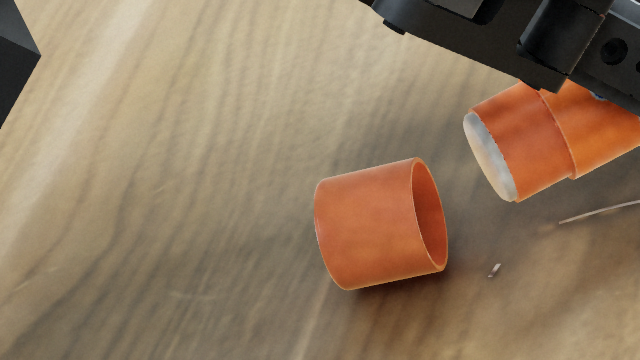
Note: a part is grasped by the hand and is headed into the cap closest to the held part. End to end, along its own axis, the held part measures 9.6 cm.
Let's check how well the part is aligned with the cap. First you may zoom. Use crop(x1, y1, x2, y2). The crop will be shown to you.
crop(340, 50, 620, 330)
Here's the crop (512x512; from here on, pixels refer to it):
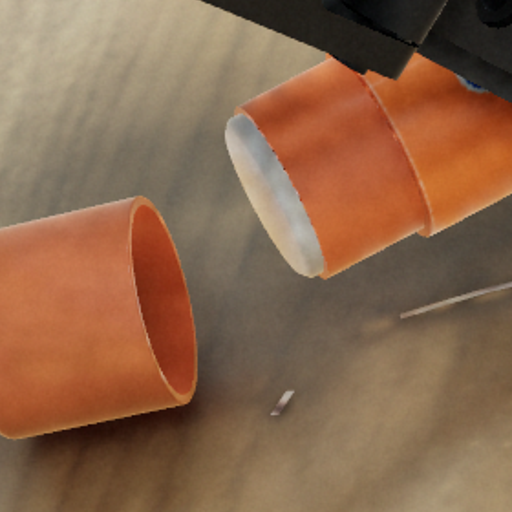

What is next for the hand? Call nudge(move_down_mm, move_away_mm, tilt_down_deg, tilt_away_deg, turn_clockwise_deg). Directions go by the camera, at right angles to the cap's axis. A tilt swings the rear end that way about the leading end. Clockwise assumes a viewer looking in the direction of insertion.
nudge(9.4, -1.6, 15, -21, 0)
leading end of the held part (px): [263, 202]
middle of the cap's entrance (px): [163, 299]
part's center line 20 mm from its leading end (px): [401, 130]
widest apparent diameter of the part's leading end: 177 px
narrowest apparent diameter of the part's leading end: 26 px
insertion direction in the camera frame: [-0.93, 0.21, 0.29]
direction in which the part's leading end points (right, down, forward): [-0.88, 0.46, -0.08]
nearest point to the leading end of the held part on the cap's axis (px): [277, 274]
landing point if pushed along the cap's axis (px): [150, 227]
